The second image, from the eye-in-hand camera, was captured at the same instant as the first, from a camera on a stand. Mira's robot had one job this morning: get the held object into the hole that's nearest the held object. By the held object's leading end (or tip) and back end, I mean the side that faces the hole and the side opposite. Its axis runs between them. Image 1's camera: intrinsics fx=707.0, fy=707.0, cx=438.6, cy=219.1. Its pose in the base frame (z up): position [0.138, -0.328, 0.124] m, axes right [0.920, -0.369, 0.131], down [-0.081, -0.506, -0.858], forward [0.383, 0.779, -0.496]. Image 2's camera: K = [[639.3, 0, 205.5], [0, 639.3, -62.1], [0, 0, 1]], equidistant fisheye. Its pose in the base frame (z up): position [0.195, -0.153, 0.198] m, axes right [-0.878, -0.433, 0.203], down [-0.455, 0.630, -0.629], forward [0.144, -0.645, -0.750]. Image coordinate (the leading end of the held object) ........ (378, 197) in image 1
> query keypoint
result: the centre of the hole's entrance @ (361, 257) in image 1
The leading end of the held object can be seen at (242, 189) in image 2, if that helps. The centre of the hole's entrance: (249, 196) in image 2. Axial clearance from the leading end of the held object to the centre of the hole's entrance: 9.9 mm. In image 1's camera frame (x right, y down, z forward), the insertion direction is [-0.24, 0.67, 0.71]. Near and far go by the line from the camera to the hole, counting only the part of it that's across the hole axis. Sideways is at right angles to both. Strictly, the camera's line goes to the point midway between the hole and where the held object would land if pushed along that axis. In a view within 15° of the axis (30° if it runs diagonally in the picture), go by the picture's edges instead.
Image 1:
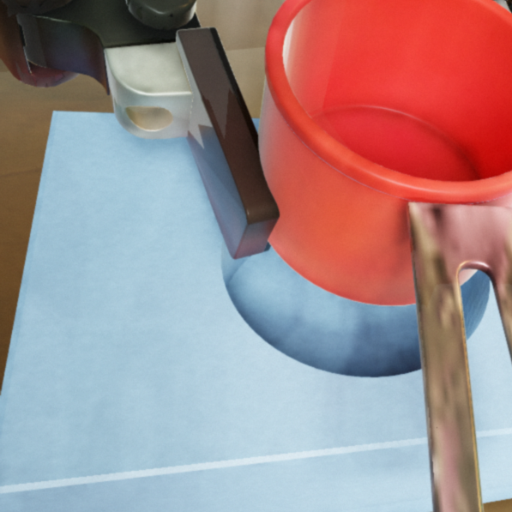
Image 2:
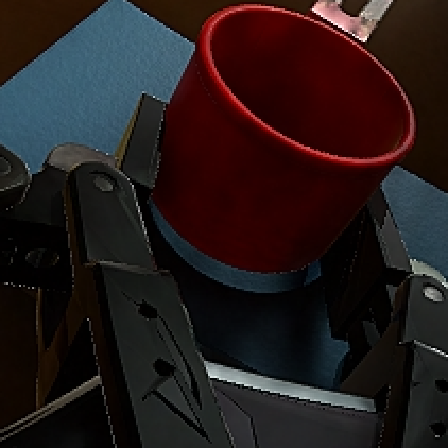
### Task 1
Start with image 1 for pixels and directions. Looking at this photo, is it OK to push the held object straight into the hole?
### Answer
No. Swing the held object's back end 4° left and 7° farther from the camera, pivoting on its leading end. Move the held object 8.0 mm closer to the camera. Then slide it straight in.
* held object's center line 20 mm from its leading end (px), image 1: (401, 132)
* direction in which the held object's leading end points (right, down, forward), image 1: [-0.28, 0.55, 0.78]
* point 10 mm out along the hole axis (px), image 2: (265, 175)
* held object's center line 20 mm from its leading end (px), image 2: (279, 131)
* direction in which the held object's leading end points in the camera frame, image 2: [-0.37, 0.84, 0.40]
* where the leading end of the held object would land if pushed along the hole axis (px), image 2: (228, 210)
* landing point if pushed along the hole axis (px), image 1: (369, 230)
